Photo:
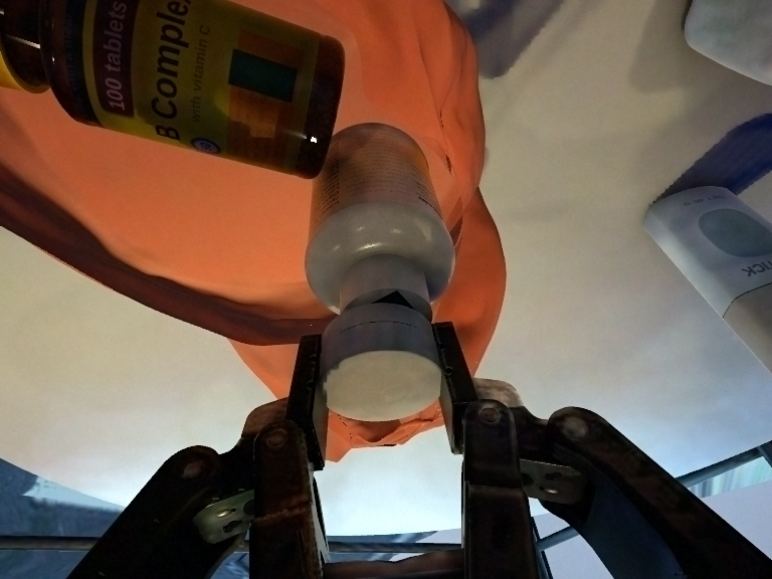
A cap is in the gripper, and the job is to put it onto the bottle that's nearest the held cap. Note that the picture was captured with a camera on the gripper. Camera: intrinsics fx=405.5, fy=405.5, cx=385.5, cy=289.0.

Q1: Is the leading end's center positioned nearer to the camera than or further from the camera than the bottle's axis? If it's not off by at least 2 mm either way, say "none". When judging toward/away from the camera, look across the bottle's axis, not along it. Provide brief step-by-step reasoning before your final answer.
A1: Leading end at x=378, y=342, bottle at x=386, y=321
Gap along the axis ≈ 2.7 mm
Pushed straight on, it lands at x=378, y=335
Its miss has a component of 13.7 px further from the camera
Scale that way ≈ 1.84 px/mm
Offset = 13.7 / 1.84 = 7.4 mm
So: further
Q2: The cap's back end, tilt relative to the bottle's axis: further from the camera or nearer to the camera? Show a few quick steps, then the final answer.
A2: If it were straight, the cap would be seen about 53° from end-on
It's seen about 51° from end-on
Its back end leans 53 - 51 = 2° nearer to the camera, so its leading end points further from the camera
So: nearer
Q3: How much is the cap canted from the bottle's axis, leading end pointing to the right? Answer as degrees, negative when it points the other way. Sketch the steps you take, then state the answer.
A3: Leading end at x=378, y=342
10 mm back along its center line: x=380, y=366
If it were straight, that would be at x=380, y=366
The difference has a component of 0.5 px to the left
At about 3.07 px/mm, that's 0.5 / 3.07 = 0.2 mm
Its back end leans asin(0.2 / 10) = 1° that way, so its leading end points to the right
So: 1
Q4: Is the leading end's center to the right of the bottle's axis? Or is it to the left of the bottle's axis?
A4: left
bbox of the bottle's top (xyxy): [340, 288, 432, 348]
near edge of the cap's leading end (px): x=373, y=303
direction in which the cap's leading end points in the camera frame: [-0.07, -0.69, 0.72]
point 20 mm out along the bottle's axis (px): x=392, y=372
